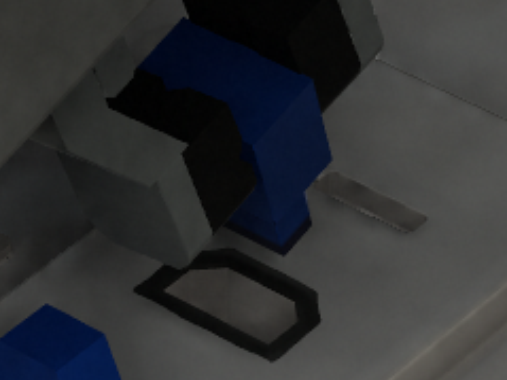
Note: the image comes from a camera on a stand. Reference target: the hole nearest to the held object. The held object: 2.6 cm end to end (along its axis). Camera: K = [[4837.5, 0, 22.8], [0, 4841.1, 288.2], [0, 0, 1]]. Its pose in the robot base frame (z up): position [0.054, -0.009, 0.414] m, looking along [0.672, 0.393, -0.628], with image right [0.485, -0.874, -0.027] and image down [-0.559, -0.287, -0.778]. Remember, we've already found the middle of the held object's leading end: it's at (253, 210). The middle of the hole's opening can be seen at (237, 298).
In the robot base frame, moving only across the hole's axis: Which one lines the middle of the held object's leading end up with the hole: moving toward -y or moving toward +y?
+y
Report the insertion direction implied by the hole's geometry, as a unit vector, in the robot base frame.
[0.00, 0.00, -1.00]
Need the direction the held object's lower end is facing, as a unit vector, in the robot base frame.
[0.27, -0.05, -0.96]
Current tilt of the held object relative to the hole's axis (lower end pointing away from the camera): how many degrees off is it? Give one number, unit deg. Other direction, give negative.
13
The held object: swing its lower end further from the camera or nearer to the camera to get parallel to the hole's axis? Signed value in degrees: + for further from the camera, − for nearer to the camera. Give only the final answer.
-13
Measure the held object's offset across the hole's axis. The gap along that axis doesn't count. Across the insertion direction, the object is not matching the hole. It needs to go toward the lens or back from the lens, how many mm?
Back from the lens, 1.4 mm.
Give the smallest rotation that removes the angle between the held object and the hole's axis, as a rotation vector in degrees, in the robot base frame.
[3, 16, 0]
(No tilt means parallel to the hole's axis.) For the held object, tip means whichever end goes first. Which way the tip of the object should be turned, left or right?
It should be turned to the left.
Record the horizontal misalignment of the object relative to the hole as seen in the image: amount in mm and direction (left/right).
1.9 mm right
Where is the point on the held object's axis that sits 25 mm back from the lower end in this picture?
(219, 85)
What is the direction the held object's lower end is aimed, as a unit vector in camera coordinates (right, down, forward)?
[0.21, 0.61, 0.77]
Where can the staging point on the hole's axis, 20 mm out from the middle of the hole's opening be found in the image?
(238, 177)
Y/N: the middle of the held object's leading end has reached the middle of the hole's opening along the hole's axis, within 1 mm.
No
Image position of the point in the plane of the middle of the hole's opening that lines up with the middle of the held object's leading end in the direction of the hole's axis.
(252, 305)
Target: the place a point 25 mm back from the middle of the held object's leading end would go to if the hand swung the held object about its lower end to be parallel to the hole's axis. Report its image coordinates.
(253, 53)
